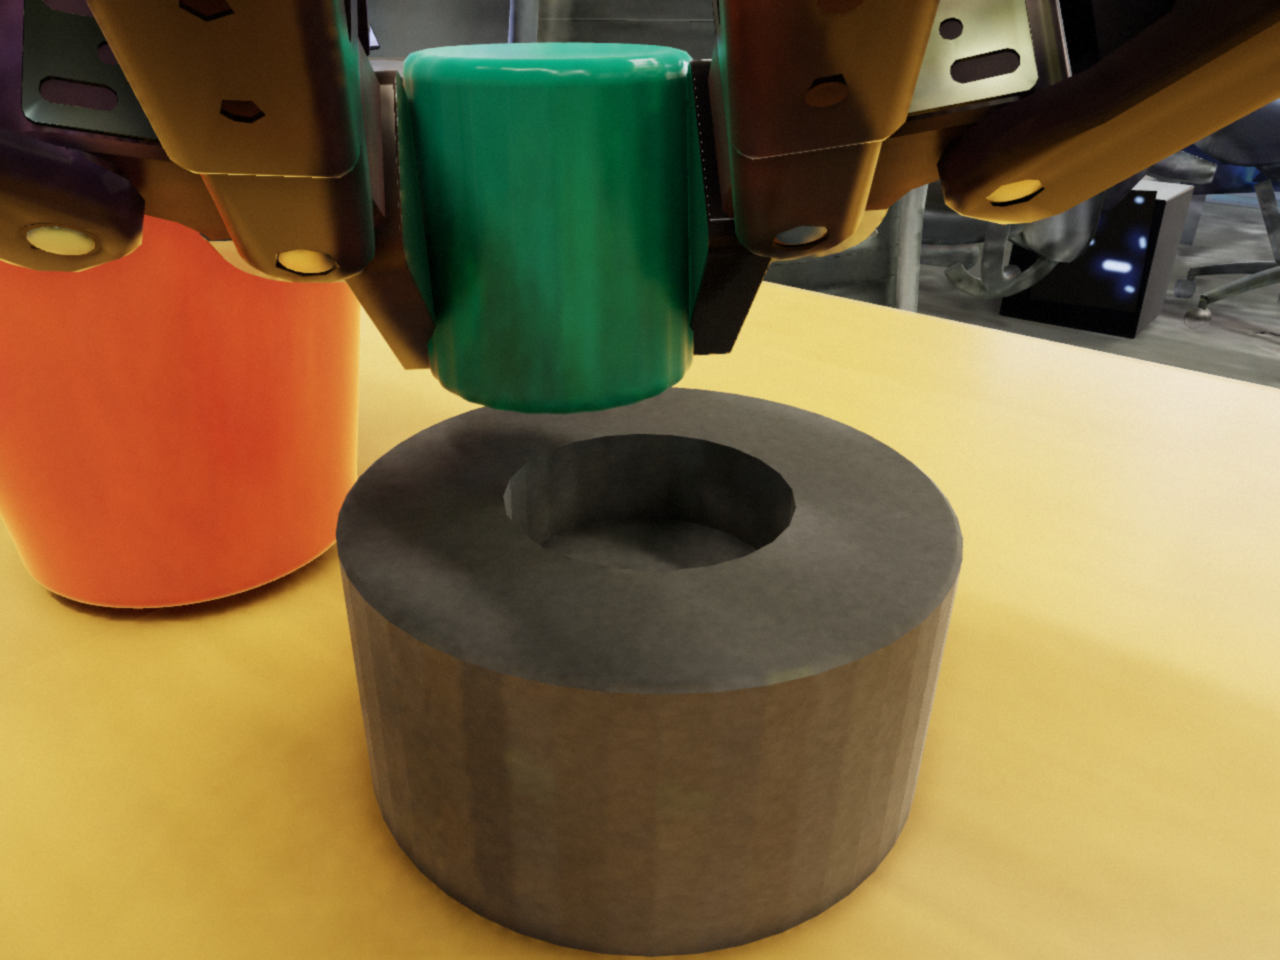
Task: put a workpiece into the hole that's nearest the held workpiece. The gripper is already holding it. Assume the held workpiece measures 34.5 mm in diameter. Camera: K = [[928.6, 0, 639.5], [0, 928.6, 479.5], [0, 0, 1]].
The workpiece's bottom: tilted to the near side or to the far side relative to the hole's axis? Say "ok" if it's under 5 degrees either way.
ok

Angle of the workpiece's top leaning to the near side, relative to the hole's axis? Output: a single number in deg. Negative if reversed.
1

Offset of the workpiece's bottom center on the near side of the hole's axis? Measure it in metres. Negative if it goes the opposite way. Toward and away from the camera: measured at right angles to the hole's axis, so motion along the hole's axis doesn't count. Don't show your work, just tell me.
-0.0114

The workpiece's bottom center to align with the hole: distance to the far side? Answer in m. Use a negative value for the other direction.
-0.0114

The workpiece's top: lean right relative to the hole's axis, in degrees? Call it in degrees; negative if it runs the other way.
-1

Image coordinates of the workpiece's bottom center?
(563, 366)

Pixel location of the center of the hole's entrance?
(649, 492)

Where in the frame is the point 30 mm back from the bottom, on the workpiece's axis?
(552, 126)

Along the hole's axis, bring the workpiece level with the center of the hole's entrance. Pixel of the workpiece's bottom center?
(565, 454)

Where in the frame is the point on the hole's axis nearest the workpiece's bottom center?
(651, 398)
